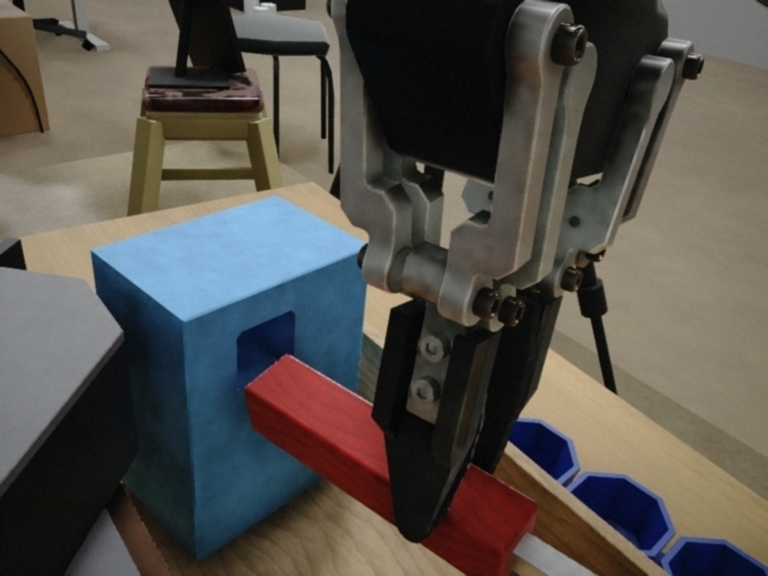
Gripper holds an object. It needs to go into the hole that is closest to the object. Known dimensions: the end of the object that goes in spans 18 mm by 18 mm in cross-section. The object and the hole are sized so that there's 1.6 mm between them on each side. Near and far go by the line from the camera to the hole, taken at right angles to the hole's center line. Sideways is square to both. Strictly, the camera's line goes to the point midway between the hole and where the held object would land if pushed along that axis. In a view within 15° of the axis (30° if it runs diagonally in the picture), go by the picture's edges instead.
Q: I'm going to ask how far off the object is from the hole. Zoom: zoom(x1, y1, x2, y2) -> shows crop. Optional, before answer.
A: zoom(160, 250, 460, 550)
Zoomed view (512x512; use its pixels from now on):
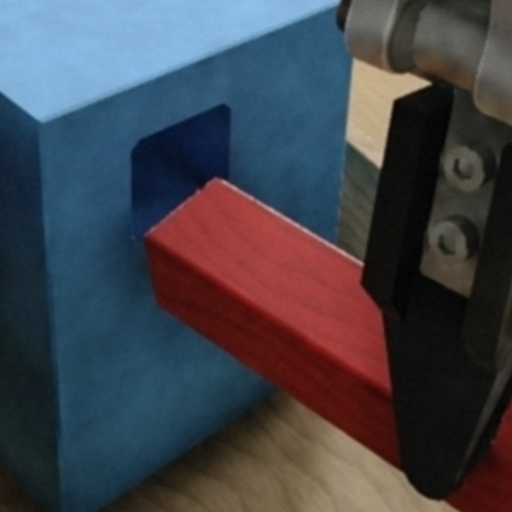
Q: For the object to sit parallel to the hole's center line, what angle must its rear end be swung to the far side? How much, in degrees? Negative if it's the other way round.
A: -5
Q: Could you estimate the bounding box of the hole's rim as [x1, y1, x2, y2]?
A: [130, 99, 231, 246]
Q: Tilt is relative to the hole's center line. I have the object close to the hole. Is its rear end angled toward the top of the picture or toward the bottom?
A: Top
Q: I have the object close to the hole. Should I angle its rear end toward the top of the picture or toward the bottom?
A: Bottom
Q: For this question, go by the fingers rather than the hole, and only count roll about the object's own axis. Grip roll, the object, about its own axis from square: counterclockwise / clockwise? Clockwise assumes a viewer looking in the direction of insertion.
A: Counterclockwise
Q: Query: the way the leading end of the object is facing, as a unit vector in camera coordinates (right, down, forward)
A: [-0.79, -0.39, 0.47]
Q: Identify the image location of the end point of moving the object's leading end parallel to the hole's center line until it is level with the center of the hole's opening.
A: (159, 219)
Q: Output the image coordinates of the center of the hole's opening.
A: (182, 172)
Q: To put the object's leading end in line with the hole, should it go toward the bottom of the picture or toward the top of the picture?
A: Up
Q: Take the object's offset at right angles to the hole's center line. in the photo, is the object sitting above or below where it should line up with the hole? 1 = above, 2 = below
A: 2
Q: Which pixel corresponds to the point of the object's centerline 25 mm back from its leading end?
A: (295, 309)
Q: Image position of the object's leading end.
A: (183, 238)
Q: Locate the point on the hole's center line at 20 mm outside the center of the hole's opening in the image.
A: (260, 229)
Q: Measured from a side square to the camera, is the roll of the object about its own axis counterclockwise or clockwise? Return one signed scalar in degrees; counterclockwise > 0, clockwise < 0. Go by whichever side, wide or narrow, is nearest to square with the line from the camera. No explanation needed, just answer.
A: -30
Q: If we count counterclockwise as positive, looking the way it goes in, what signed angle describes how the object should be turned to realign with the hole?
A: -11°
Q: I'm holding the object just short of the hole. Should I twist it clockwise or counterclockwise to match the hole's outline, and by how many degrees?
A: Clockwise, 11 degrees.
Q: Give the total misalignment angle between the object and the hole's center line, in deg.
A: 6°
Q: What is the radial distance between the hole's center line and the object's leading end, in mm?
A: 9.1 mm
